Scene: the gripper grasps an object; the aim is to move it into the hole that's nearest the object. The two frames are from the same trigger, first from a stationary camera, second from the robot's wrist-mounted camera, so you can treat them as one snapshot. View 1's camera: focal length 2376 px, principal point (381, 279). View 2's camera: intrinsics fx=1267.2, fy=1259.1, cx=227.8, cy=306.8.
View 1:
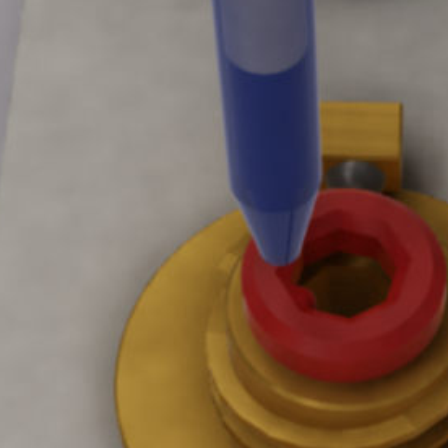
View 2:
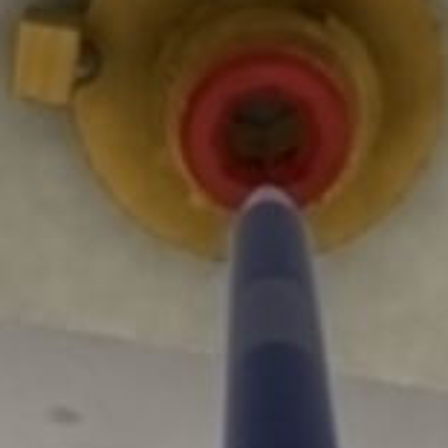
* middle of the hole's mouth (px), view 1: (343, 265)
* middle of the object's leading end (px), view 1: (280, 250)
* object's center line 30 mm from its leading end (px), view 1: (264, 23)
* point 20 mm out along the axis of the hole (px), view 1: (340, 130)
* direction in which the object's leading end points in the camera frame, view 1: [0.00, 0.56, 0.83]
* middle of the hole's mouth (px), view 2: (266, 139)
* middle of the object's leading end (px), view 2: (267, 201)
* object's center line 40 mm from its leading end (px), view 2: (277, 381)
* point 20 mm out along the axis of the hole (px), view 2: (276, 203)
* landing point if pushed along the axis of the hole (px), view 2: (266, 189)
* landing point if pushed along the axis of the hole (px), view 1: (281, 274)

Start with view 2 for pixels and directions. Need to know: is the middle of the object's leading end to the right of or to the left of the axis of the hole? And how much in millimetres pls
left, 0.8 mm

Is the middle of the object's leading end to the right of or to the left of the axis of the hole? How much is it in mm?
left, 0.8 mm

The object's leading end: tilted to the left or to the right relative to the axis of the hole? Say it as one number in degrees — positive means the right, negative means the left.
2

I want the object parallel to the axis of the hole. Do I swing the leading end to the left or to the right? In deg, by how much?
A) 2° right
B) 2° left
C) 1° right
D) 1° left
B

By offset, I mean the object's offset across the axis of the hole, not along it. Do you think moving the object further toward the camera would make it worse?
No

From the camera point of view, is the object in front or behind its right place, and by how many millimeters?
Behind, 5.4 mm
